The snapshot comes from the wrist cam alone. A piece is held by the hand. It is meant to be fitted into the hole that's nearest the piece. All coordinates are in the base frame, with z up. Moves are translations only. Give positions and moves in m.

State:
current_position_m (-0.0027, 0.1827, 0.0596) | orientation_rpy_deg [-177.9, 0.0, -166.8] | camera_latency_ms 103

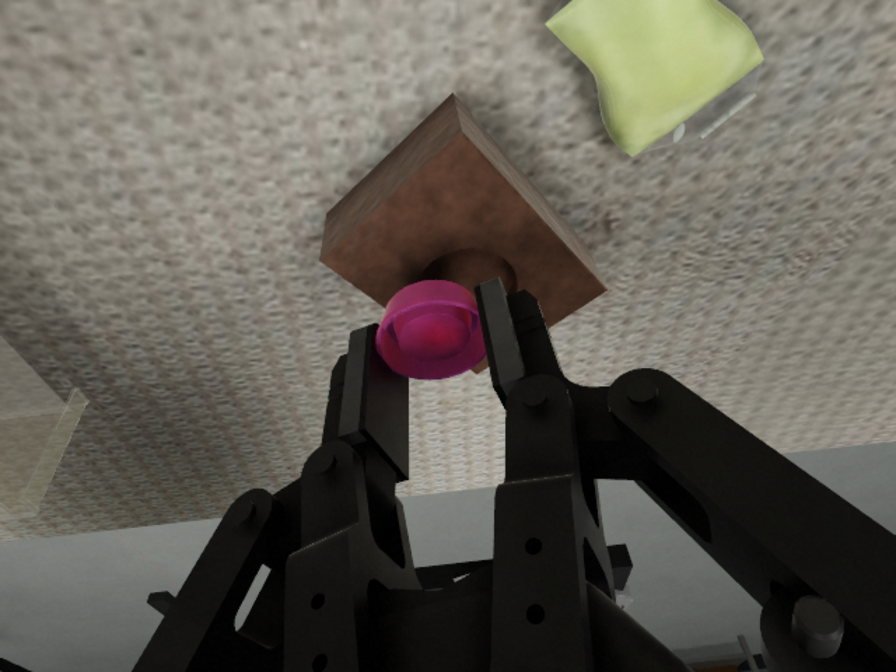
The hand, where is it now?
(-0.0027, 0.1827, 0.0596)
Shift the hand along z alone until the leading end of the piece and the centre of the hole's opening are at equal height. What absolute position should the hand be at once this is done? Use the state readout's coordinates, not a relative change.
(-0.0027, 0.1827, 0.0350)
